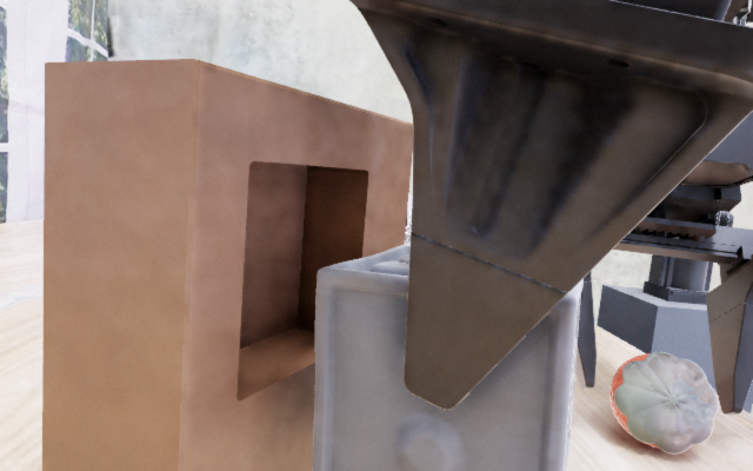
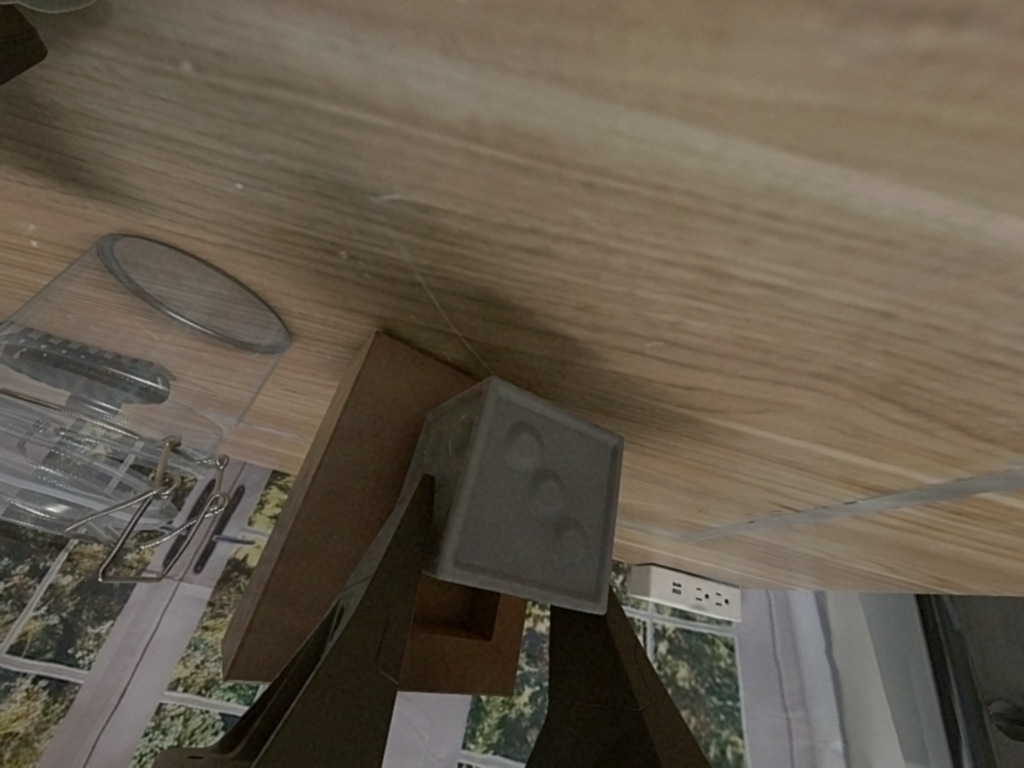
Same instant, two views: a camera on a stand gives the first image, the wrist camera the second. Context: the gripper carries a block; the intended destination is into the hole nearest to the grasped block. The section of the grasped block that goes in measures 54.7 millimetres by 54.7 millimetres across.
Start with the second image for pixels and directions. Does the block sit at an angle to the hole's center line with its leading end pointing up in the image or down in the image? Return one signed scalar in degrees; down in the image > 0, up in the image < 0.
-2.0

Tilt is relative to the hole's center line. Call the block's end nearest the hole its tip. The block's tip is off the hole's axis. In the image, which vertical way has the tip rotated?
Up

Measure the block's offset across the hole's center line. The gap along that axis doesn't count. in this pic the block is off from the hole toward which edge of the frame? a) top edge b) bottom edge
a

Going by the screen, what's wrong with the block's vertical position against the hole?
It's high

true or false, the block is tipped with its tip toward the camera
false

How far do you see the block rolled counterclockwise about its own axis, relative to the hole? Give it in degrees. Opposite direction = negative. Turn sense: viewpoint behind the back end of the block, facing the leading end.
0.1
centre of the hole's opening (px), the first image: [312, 269]
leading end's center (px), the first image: [360, 351]
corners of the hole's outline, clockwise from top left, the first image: [249, 160], [369, 170], [355, 342], [236, 402]
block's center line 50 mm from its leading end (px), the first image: [550, 384]
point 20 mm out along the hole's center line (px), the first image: [377, 281]
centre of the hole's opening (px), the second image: [451, 555]
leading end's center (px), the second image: [468, 496]
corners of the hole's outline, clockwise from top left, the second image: [411, 468], [517, 505], [491, 641], [361, 624]
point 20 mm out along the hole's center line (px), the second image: [476, 559]
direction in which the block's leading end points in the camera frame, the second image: [-0.52, 0.25, 0.82]
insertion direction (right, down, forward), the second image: [-0.59, 0.27, 0.76]
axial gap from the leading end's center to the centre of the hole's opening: 13.6 mm
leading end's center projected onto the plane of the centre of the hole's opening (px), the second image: [452, 498]
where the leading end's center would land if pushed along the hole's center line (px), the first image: [319, 340]
